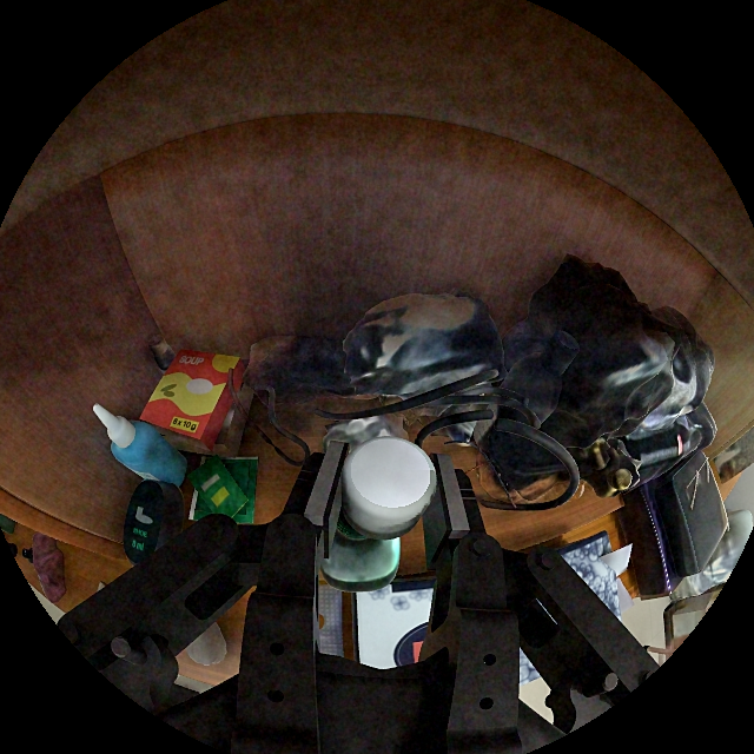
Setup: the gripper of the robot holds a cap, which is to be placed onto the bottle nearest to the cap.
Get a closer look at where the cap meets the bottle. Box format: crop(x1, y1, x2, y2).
crop(290, 440, 470, 620)
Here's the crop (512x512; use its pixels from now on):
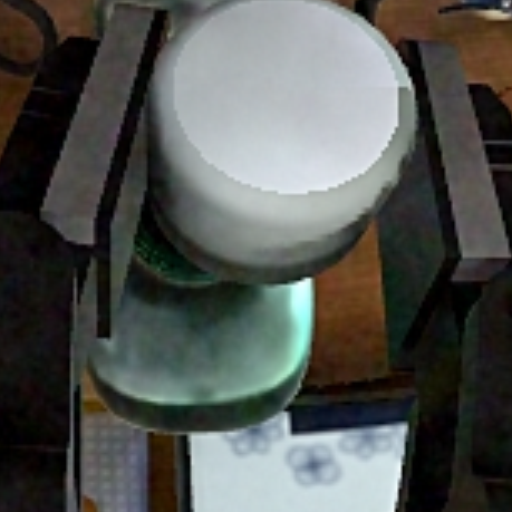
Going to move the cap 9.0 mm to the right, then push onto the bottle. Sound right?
No. That move goes the wrong way. Swing the cap's top 10.4° toward the bottom of the picture, pivoting on its leading end. Move the cap 9.0 mm to the left. Then slide it straight on.
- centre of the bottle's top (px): (194, 192)
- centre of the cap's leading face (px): (262, 177)
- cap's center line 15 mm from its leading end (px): (277, 126)
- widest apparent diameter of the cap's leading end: 231 px
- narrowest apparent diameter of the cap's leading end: 203 px
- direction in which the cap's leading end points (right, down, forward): [-0.10, 0.76, 0.64]
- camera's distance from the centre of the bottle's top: 11.7 cm
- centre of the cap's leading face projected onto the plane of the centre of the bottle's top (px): (257, 191)
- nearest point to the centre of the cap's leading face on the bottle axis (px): (194, 178)
